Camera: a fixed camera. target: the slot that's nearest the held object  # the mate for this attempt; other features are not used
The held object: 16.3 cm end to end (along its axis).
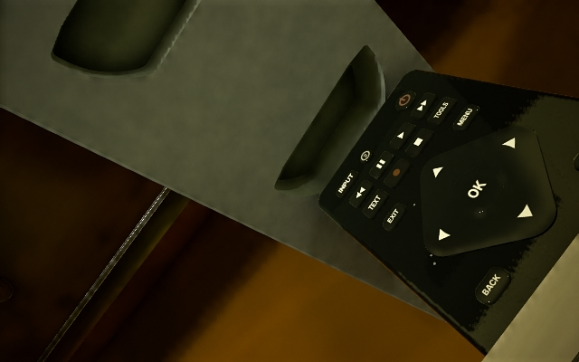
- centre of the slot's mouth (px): (338, 131)
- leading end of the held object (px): (377, 149)
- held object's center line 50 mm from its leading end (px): (495, 207)
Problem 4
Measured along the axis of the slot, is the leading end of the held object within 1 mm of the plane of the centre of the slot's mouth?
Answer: no
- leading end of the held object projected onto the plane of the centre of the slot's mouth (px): (365, 144)
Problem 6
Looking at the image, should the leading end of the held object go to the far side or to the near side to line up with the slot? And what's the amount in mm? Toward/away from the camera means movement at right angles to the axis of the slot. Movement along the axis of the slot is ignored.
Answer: near side, 13.6 mm
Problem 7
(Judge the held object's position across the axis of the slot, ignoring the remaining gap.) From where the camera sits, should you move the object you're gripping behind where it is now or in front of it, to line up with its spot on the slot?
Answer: In front
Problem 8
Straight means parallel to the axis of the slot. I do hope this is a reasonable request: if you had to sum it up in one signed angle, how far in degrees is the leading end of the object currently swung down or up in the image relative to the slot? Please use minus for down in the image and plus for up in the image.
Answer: +2.6°
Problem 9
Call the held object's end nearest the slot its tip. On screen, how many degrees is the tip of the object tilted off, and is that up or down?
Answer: 2.6°, up
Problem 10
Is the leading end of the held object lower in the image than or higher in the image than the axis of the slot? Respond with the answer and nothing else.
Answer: lower
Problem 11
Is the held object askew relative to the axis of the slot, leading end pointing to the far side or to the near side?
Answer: far side
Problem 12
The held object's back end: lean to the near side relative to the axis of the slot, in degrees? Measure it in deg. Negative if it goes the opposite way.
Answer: 4.3
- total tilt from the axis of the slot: 5.0 degrees
